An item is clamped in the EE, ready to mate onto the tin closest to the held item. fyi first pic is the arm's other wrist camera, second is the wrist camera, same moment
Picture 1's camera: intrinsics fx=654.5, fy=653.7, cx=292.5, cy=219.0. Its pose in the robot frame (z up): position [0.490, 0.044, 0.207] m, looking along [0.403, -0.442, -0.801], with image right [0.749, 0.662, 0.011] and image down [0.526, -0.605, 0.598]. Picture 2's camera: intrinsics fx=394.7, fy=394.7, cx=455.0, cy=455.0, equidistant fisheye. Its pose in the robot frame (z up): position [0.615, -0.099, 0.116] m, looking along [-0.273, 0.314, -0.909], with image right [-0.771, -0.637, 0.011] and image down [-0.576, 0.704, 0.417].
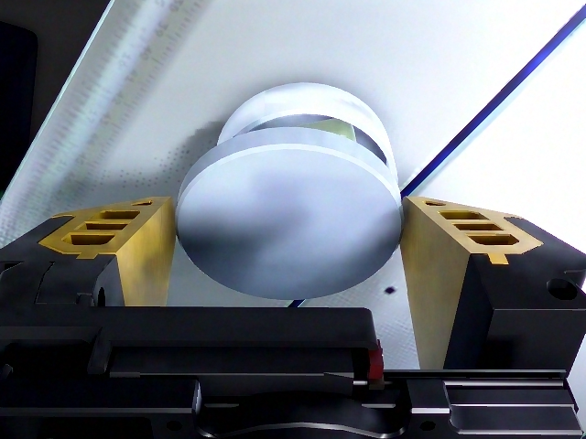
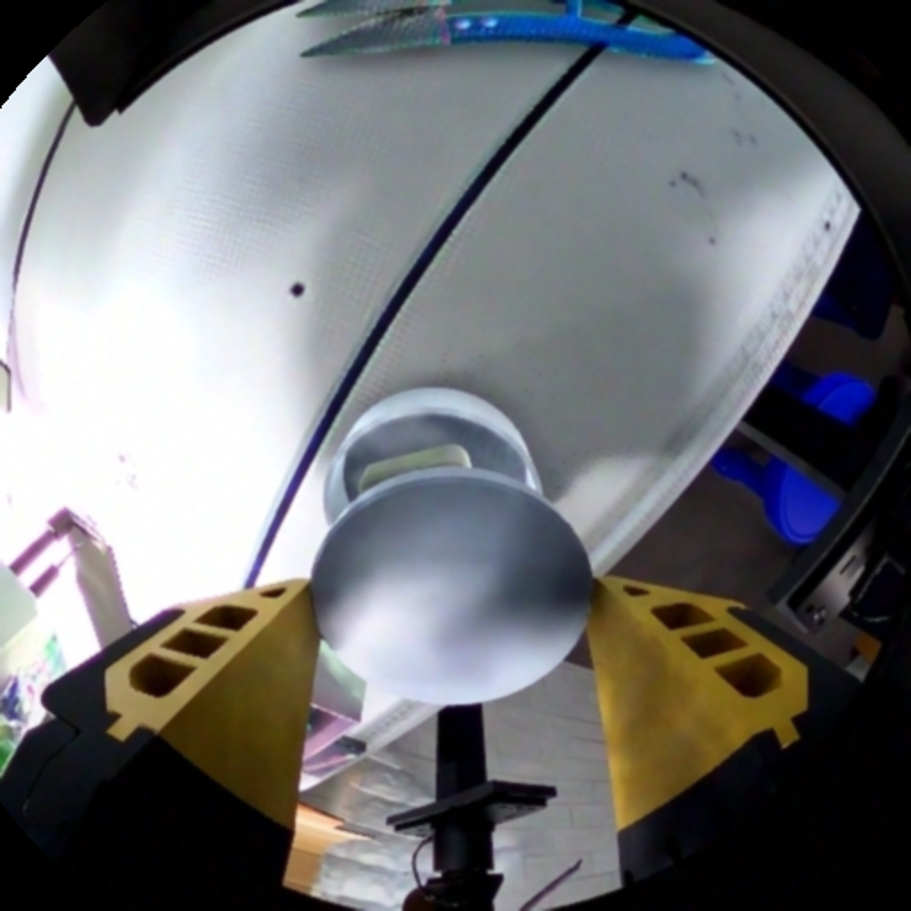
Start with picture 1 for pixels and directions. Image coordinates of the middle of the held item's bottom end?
(289, 214)
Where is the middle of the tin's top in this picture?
(304, 192)
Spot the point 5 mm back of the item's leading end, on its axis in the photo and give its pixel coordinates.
(289, 226)
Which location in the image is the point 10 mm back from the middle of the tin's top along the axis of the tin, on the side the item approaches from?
(305, 209)
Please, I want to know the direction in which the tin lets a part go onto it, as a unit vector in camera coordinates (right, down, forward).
[-0.01, -0.60, 0.80]
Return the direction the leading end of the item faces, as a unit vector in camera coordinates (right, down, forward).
[0.00, -0.73, 0.69]
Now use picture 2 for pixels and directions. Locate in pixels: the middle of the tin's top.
(431, 514)
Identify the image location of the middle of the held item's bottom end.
(451, 597)
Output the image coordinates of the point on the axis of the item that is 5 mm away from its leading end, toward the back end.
(451, 609)
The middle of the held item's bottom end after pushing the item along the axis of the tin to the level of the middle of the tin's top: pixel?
(451, 538)
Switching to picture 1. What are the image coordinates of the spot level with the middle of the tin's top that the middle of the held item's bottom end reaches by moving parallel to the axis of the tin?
(289, 171)
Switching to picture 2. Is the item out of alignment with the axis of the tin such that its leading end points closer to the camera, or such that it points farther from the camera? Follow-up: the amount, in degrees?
10° farther
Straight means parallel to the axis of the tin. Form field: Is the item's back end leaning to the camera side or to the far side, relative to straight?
The back end leans 10° to the camera side.
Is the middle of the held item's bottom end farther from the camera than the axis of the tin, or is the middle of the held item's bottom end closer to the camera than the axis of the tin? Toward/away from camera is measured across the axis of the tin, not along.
Farther
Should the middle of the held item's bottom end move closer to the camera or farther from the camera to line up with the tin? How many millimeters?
8.6 mm closer
